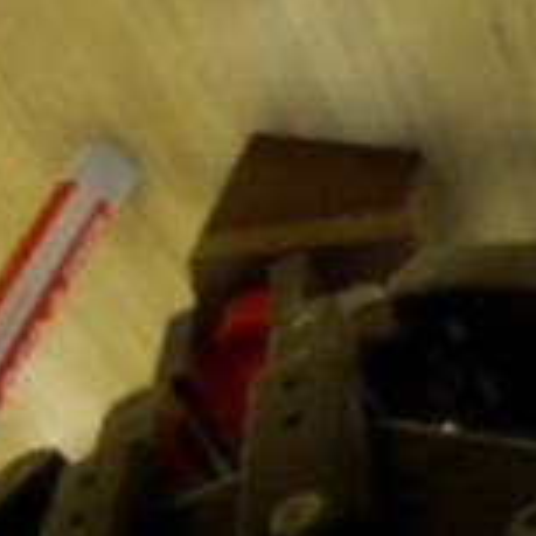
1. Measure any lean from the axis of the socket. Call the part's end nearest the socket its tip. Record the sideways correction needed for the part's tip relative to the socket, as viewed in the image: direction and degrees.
Right, 3.3°
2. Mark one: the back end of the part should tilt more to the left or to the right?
left
